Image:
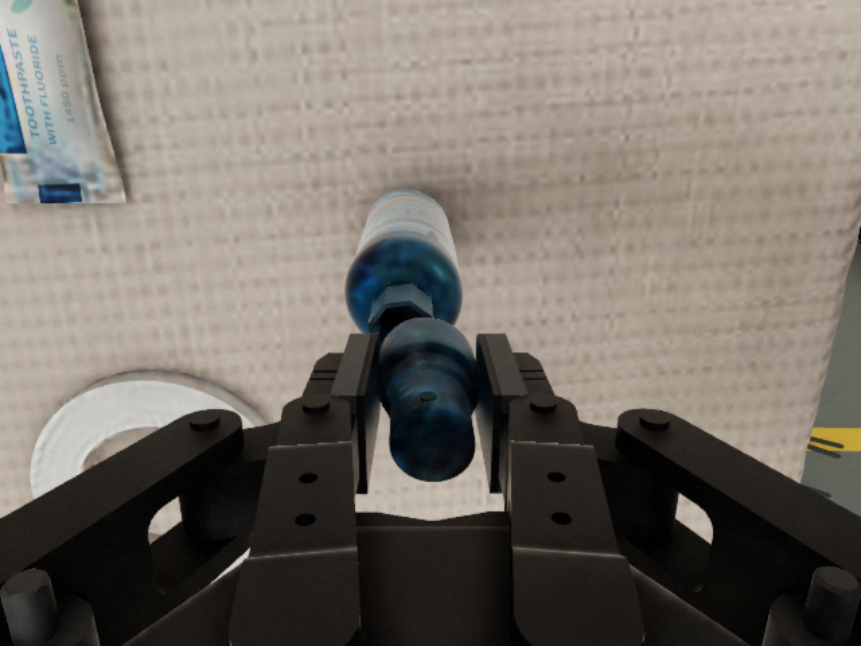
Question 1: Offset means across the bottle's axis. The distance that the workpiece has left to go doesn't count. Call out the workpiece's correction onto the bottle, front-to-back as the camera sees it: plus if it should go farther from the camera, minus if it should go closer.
-1.9 mm
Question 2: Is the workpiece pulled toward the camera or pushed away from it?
pushed
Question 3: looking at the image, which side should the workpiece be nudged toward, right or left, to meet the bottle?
left
